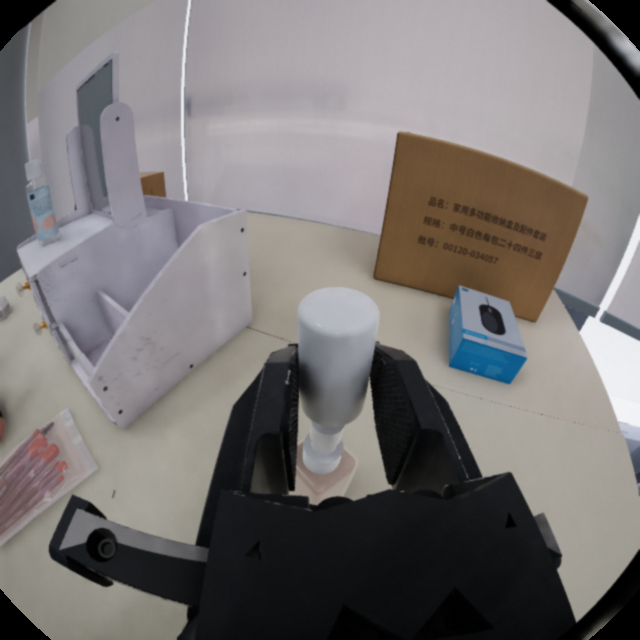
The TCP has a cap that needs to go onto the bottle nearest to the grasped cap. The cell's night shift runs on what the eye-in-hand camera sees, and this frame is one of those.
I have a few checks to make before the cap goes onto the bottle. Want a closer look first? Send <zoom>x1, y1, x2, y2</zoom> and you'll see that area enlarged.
<zoom>200, 270, 400, 470</zoom>
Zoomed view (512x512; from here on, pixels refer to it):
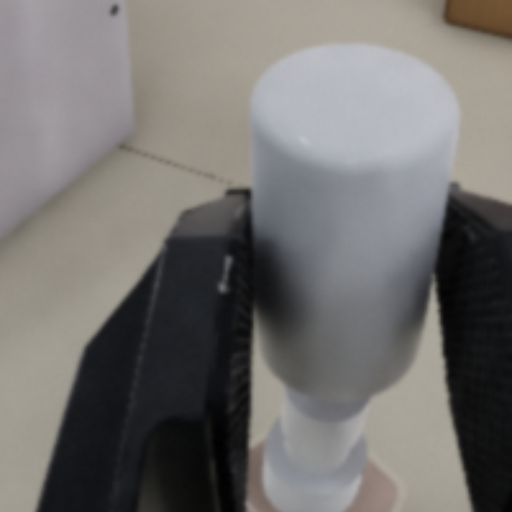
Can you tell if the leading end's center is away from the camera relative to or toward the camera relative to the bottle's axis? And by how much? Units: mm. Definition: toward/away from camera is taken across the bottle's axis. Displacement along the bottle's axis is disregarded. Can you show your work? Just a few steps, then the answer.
Leading end at (338, 334), bottle at (329, 382)
Gap along the axis ≈ 16.4 mm
Pushed straight on, it lands at (327, 393)
Its miss has a component of 10.6 px toward the camera
Scale that way ≈ 5.04 px/mm
Offset = 10.6 / 5.04 = 2.1 mm
Answer: toward, 2.1 mm
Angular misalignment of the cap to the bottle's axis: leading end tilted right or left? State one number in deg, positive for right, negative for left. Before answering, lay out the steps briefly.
Leading end at (338, 334)
30 mm back along its center line: (350, 178)
If it were straight, that would be at (365, 181)
The difference has a component of 15.9 px left
At about 8.48 px/mm, that's 15.9 / 8.48 = 1.9 mm
Its upper end leans asin(1.9 / 30) = 4° that way, so its leading end points right
Answer: 4
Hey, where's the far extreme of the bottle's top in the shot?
(335, 348)
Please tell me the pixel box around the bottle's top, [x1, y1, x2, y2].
[285, 347, 372, 420]
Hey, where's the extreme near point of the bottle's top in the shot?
(322, 419)
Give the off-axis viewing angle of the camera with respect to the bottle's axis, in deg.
33 deg
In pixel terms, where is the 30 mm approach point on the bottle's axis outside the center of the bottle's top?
(351, 262)
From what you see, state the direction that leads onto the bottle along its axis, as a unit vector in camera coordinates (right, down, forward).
[-0.08, 0.79, 0.61]
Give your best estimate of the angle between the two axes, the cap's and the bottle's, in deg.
4 deg
